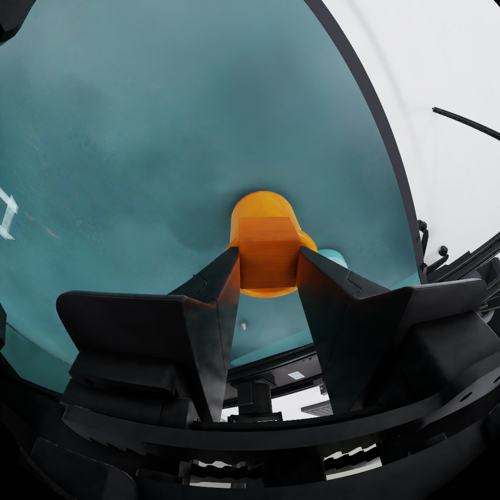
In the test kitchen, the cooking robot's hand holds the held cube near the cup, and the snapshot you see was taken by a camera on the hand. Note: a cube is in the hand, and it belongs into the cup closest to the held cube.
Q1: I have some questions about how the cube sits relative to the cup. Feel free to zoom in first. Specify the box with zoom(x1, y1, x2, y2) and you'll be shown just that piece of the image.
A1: zoom(120, 100, 390, 370)
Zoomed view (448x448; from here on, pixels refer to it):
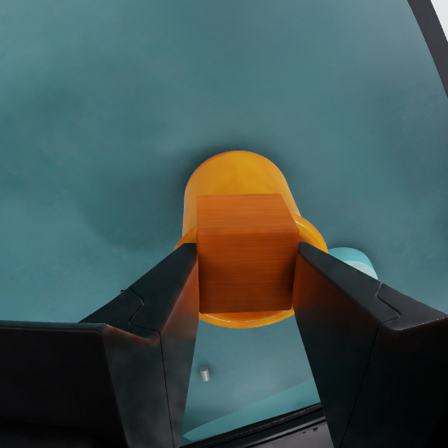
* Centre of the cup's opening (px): x=250, y=279
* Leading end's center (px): x=238, y=231
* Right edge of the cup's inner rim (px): x=318, y=267
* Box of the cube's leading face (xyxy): [196, 192, 281, 267]
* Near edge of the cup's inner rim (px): x=241, y=223
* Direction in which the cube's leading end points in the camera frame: [-0.04, -0.48, 0.88]
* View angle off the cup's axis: 45 deg
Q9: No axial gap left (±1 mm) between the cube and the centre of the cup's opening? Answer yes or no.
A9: No
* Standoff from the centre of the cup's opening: 6.4 mm
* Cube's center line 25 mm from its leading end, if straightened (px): x=248, y=288
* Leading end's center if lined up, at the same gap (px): x=252, y=291
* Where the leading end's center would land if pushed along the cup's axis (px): x=236, y=219
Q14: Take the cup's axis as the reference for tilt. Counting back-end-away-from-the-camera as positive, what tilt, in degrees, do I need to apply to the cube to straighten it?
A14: 11 degrees
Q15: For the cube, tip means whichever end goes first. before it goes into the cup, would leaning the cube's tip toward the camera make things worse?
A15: no
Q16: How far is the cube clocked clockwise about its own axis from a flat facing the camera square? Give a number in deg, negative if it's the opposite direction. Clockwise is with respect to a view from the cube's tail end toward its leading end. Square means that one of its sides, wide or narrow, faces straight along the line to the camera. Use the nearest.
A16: 11
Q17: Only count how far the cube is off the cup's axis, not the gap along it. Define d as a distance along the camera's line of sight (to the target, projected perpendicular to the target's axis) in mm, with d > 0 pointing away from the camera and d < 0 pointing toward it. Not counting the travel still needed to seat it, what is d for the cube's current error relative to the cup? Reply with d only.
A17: -27.6
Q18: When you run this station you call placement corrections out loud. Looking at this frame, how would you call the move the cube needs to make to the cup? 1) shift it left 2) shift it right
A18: 2
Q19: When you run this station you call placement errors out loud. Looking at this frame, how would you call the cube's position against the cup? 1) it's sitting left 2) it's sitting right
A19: 1
